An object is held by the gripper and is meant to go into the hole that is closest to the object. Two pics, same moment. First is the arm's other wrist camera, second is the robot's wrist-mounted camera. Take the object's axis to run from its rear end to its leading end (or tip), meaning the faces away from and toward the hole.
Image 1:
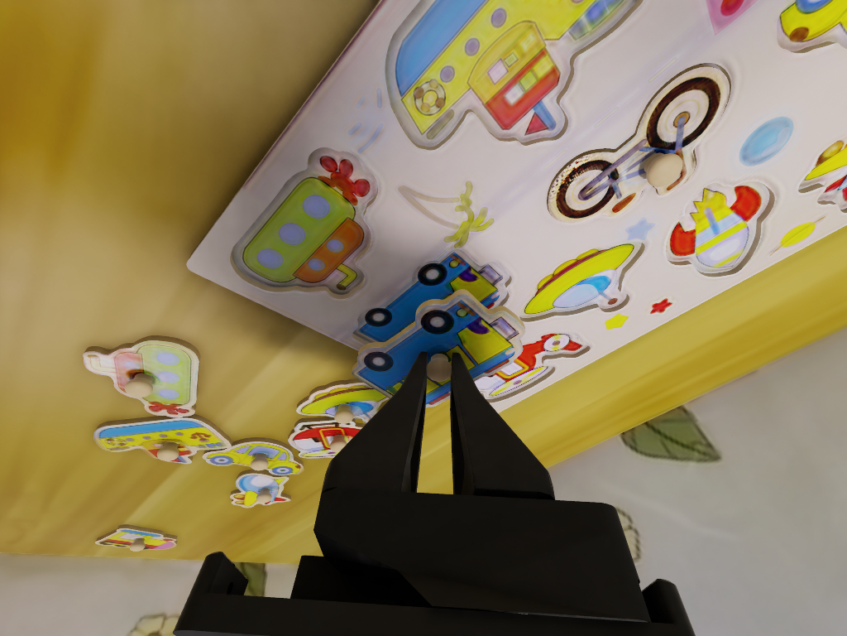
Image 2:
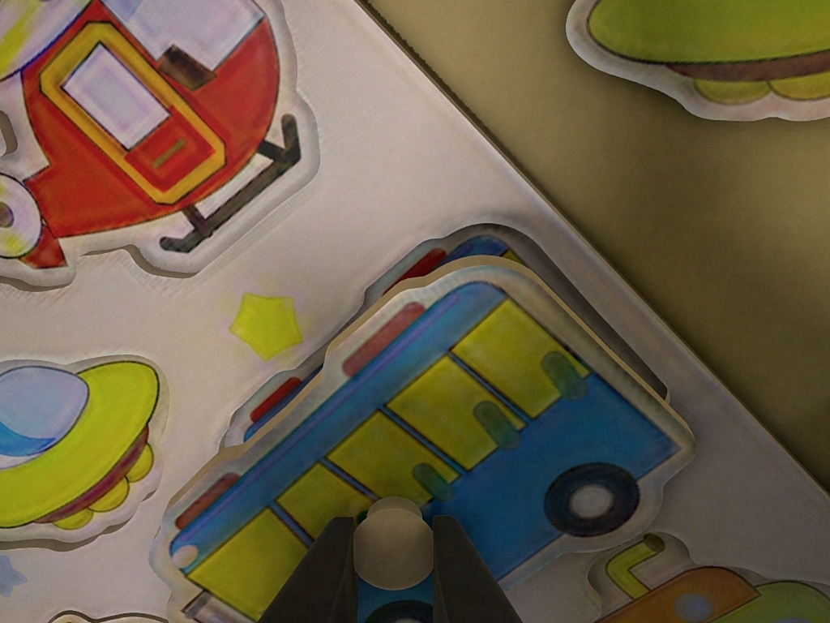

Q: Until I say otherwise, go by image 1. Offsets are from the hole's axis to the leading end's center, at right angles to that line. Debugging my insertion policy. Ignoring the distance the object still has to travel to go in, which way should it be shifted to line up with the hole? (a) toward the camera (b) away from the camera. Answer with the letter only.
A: a
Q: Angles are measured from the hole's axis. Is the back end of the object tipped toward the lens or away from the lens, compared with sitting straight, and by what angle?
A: Toward the lens, 6°
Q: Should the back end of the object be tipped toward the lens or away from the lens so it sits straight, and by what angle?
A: Away from the lens, 6°
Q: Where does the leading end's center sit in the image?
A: [438, 352]
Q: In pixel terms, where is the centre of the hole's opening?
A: [434, 312]
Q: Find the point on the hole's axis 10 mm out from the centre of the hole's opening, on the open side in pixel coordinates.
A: [437, 326]
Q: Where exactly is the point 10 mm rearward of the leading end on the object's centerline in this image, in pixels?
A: [438, 368]
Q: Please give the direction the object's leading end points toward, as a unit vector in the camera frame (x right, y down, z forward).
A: [0.04, -0.65, 0.76]
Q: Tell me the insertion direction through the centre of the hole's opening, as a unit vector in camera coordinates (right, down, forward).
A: [-0.13, -0.71, 0.69]
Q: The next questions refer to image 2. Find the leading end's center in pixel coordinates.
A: [398, 509]
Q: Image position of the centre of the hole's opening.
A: [415, 444]
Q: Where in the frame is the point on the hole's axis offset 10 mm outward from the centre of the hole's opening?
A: [405, 475]
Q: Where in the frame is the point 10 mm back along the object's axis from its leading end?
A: [397, 558]
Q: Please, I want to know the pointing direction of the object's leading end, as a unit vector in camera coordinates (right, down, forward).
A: [0.00, -0.44, 0.90]
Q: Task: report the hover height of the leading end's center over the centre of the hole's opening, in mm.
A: 23.5
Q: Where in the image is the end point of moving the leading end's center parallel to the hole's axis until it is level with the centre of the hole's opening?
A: [422, 430]
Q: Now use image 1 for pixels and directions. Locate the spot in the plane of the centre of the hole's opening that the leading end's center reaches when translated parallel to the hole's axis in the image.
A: [431, 316]
